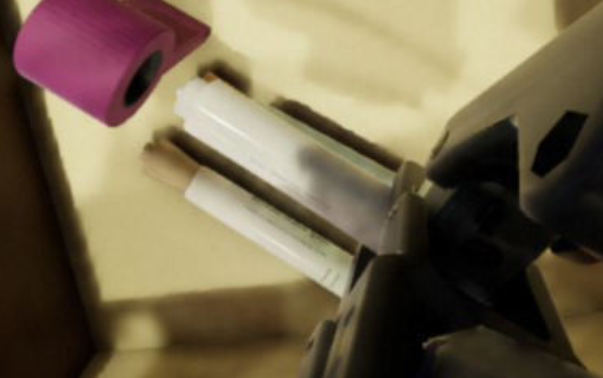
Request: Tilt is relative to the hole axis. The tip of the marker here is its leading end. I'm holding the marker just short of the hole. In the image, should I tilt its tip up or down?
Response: Down
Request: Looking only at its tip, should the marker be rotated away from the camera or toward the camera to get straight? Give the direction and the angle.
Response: Toward the camera, 9.2°
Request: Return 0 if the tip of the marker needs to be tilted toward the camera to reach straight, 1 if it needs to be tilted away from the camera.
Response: 0
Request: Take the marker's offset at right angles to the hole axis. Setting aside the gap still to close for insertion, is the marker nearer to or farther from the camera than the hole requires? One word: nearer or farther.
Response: nearer
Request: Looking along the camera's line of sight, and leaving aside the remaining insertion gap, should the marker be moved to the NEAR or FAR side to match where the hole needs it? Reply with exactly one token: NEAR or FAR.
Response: FAR
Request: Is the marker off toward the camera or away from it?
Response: toward
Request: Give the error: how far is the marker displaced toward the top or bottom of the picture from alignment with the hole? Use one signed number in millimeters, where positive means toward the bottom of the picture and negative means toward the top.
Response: -2.4 mm
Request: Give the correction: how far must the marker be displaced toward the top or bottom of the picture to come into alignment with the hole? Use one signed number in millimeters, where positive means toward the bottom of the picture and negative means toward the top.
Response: +2.4 mm
